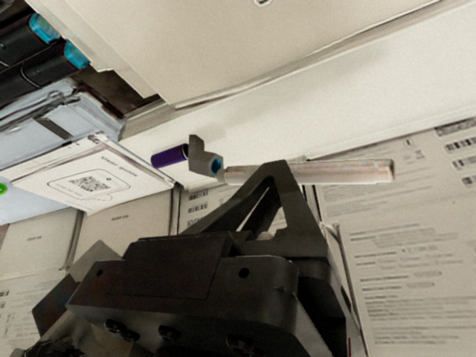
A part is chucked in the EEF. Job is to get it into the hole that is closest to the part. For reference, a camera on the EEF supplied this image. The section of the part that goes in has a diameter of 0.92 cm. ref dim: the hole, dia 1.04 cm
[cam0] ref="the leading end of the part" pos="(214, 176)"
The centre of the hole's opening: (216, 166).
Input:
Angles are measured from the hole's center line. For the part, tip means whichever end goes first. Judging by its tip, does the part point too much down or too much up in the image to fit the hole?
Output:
down

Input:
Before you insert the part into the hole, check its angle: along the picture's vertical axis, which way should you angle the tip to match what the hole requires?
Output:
Up

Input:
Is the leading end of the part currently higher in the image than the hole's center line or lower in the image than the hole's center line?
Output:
lower

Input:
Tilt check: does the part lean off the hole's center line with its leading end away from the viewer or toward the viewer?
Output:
away

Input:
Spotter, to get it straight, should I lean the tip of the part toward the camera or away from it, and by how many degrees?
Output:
Toward the camera, 3°

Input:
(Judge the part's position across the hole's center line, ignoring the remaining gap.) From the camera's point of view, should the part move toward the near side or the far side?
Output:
Toward the far side.

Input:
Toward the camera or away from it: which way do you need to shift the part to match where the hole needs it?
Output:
Away

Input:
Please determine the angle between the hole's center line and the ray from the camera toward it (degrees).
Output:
52°

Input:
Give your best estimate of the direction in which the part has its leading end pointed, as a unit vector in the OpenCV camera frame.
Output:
[-0.82, 0.02, 0.57]

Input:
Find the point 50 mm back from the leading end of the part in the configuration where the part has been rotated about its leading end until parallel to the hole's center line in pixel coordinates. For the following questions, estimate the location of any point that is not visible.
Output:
(280, 192)

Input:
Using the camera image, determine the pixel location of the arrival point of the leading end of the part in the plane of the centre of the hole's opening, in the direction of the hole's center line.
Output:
(212, 175)
